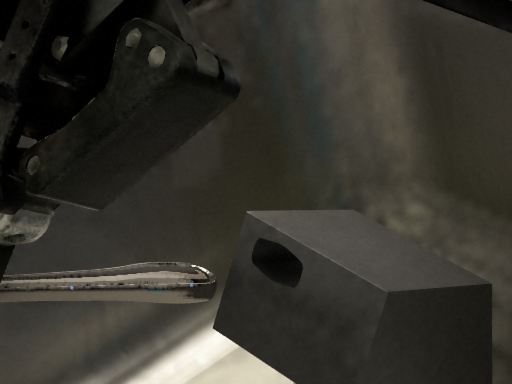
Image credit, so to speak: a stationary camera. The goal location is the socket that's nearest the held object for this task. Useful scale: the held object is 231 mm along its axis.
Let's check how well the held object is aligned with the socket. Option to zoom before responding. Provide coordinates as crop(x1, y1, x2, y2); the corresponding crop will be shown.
crop(50, 74, 360, 384)
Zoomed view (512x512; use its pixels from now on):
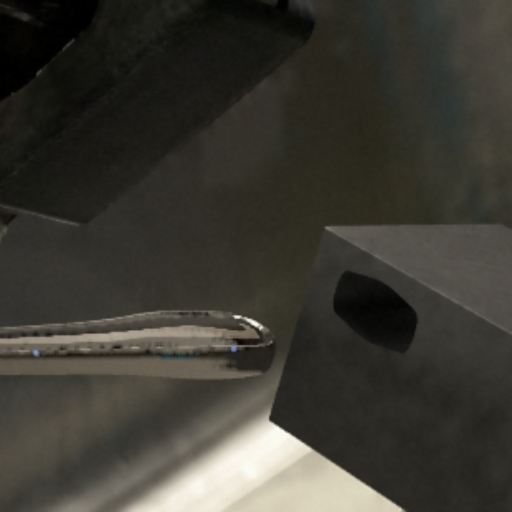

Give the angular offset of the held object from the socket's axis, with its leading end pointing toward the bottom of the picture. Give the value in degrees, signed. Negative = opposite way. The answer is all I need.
1

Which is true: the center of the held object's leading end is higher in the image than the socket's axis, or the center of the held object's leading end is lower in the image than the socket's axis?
lower

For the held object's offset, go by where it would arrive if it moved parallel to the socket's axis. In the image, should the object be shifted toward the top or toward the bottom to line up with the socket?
Toward the top

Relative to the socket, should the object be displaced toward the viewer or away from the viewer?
Toward the viewer

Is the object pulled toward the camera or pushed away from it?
pushed

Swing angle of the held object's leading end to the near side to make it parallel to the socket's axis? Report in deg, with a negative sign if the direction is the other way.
1

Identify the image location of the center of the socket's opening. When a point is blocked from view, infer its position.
(374, 311)

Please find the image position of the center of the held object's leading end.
(260, 341)

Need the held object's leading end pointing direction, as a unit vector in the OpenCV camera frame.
[0.68, 0.02, 0.73]

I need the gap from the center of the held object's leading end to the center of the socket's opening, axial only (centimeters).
2.03 cm

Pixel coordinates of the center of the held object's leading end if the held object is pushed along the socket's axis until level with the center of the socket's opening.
(328, 337)

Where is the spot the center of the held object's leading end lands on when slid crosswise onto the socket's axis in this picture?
(307, 314)
